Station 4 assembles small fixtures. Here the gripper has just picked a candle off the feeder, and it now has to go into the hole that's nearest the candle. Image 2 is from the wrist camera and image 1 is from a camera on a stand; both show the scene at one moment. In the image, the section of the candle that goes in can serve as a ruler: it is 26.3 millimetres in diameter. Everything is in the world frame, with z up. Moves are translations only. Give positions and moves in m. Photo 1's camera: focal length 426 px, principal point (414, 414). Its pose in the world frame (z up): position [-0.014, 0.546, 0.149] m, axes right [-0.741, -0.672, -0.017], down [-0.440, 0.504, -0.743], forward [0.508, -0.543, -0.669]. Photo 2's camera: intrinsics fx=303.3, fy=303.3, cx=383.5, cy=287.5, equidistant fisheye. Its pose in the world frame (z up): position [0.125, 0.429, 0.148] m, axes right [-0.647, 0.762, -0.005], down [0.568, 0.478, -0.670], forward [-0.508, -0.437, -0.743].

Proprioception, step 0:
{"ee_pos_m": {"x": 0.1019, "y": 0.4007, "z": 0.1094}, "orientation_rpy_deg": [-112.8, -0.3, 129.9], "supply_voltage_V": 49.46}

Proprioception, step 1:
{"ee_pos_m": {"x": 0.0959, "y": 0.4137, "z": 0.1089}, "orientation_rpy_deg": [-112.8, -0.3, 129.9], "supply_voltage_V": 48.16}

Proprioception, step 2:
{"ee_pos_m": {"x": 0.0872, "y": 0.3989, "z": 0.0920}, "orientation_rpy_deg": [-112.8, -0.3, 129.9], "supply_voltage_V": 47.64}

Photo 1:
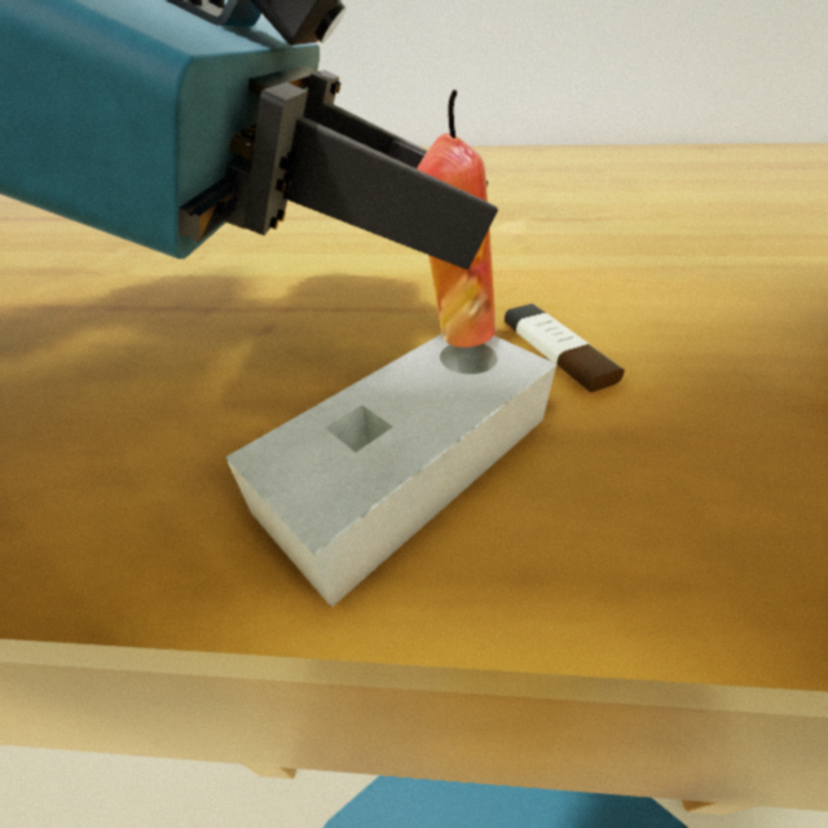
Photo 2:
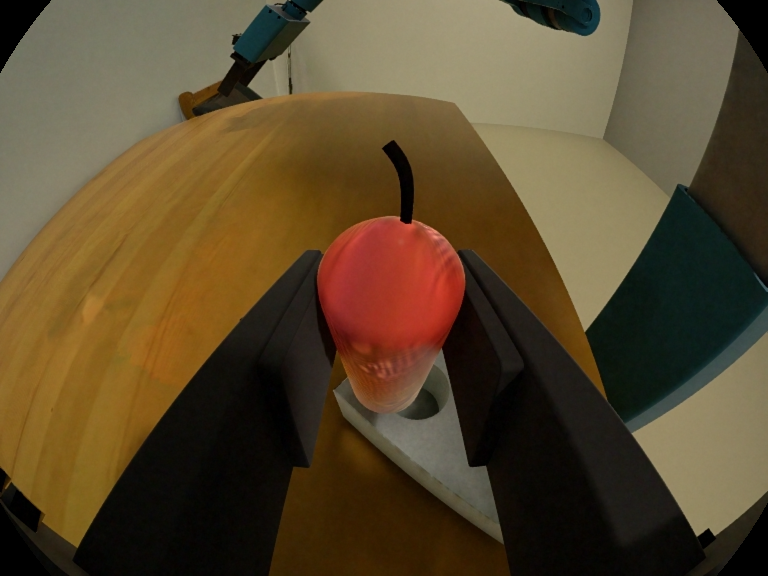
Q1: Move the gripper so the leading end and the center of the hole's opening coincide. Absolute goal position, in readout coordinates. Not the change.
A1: {"x": 0.0800, "y": 0.4084, "z": 0.0859}
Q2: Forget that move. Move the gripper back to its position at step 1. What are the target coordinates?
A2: {"x": 0.0959, "y": 0.4137, "z": 0.1089}
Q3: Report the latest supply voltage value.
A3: 47.64 V
